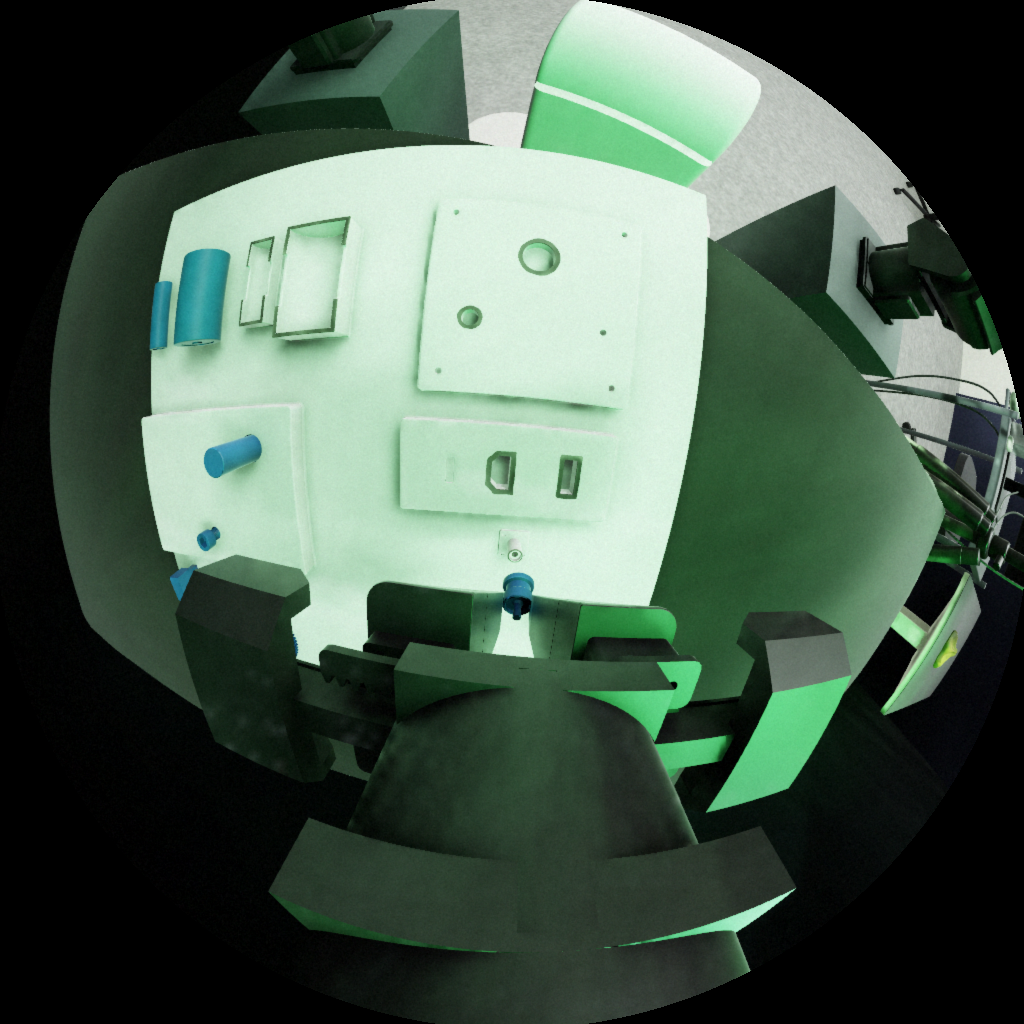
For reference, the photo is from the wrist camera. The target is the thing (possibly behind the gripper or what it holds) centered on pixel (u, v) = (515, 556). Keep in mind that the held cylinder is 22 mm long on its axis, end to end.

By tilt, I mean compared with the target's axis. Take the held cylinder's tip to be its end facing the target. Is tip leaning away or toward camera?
toward
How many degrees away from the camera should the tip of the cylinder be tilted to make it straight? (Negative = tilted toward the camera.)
12°
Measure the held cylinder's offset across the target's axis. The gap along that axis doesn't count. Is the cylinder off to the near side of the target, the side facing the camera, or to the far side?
near
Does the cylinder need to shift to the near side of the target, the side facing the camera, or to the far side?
far
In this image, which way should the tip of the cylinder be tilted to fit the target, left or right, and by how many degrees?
Left, 7 degrees
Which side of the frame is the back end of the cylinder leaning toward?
Left
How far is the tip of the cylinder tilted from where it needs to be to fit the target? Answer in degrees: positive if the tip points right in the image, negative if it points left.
+7°
